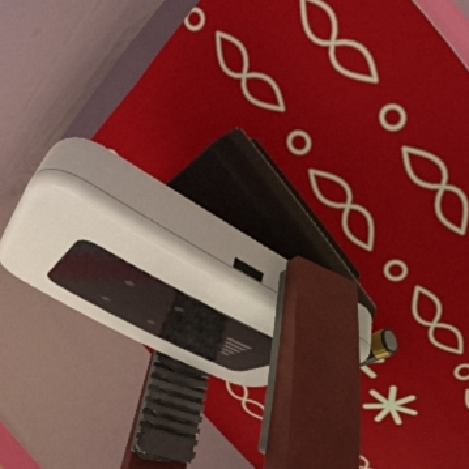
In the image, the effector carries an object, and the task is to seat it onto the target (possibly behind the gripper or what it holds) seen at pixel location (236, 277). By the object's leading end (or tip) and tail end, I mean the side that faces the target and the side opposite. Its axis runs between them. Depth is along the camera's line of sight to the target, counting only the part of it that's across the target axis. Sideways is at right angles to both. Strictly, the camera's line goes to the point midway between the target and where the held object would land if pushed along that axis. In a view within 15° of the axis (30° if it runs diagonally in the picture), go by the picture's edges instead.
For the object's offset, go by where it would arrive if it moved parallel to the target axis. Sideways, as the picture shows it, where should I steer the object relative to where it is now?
Further right
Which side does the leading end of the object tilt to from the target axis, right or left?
left
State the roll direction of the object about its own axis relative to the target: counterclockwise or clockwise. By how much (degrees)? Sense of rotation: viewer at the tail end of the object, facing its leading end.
2 degrees counterclockwise
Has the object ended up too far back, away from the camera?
No
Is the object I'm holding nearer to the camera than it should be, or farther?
It's nearer than it should be.
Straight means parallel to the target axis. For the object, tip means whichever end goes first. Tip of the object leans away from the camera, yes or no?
No
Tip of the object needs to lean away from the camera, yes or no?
Yes
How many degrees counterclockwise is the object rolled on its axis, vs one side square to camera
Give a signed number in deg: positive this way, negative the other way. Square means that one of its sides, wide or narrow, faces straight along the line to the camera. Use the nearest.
-24
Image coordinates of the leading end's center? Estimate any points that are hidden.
[188, 274]
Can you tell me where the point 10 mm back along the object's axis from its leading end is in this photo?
[178, 306]
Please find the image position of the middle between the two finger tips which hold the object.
[239, 317]
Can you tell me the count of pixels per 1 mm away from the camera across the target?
2.3
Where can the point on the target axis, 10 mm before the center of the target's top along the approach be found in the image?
[223, 293]
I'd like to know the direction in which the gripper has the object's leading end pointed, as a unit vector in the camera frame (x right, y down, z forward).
[0.25, -0.70, 0.66]
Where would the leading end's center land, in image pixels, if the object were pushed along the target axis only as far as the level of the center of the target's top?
[230, 234]
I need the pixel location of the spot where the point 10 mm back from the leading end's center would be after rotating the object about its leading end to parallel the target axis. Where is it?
[168, 293]
